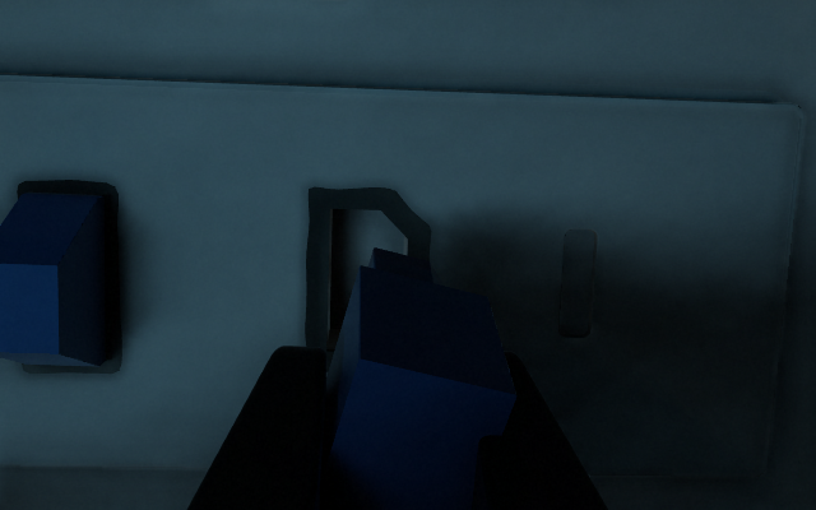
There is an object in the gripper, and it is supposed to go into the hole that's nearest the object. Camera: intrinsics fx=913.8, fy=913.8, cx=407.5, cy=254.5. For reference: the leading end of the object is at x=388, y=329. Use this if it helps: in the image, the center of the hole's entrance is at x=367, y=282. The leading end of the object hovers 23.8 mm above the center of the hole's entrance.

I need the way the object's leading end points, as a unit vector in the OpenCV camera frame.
[-0.05, -0.39, 0.92]
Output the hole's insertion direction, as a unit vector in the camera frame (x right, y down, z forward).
[-0.05, -0.17, 0.98]
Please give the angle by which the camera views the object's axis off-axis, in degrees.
27.6°
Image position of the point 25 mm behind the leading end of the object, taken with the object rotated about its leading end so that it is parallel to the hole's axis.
x=397, y=412
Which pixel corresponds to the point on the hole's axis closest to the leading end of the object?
x=368, y=328
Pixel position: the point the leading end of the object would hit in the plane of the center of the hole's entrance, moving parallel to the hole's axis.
x=383, y=282
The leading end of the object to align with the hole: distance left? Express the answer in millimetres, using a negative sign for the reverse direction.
+2.1
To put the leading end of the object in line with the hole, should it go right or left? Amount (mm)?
Left, 2.1 mm
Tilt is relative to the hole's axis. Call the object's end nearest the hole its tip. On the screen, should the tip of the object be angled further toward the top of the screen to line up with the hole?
No
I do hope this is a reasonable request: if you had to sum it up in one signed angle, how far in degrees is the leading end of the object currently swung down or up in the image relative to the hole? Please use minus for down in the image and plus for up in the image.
+13.3°
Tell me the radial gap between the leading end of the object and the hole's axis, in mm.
2.1 mm
